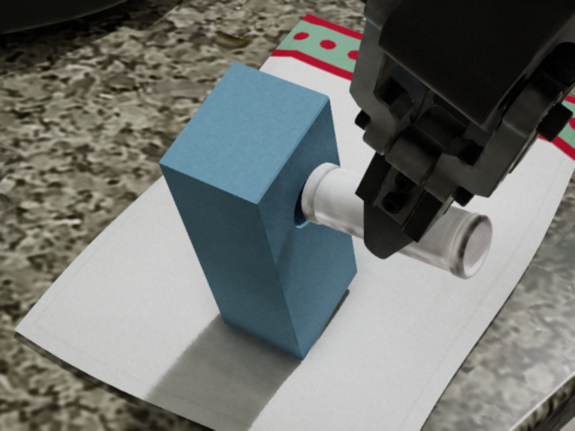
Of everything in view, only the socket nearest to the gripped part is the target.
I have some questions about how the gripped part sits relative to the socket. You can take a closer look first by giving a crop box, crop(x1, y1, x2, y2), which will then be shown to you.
crop(230, 50, 510, 330)
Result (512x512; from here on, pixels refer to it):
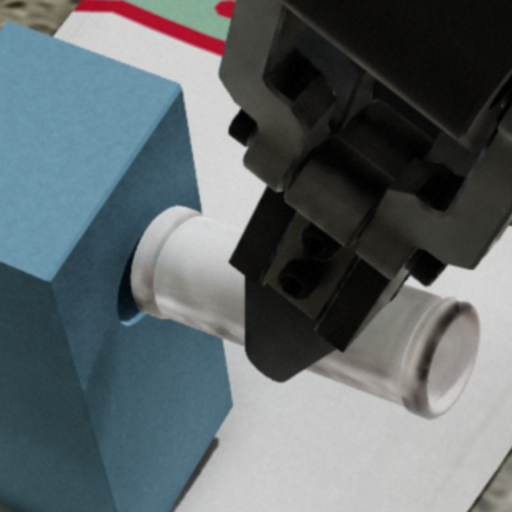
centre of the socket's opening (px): (147, 270)
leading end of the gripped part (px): (162, 259)
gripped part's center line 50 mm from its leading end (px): (434, 356)
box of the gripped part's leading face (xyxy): [128, 205, 195, 312]
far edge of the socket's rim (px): (166, 278)
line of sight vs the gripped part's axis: 59°
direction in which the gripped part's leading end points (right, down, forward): [-0.79, -0.30, 0.54]
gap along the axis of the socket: 2.9 mm
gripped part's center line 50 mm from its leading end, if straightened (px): (446, 375)
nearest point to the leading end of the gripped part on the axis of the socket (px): (163, 276)
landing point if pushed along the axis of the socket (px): (147, 252)
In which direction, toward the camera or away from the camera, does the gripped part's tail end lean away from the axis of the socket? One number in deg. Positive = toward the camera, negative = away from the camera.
+10
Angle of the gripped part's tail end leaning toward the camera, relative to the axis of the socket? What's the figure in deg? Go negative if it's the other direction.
+10
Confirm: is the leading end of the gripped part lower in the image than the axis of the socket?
no
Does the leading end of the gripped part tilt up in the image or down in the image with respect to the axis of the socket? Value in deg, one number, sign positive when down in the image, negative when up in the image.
+2
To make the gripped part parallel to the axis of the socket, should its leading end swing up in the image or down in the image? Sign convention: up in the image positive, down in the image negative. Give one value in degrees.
+2
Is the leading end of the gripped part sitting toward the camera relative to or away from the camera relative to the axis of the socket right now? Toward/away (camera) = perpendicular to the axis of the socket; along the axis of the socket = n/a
toward
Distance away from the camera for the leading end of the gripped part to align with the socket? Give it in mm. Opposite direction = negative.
+3.2
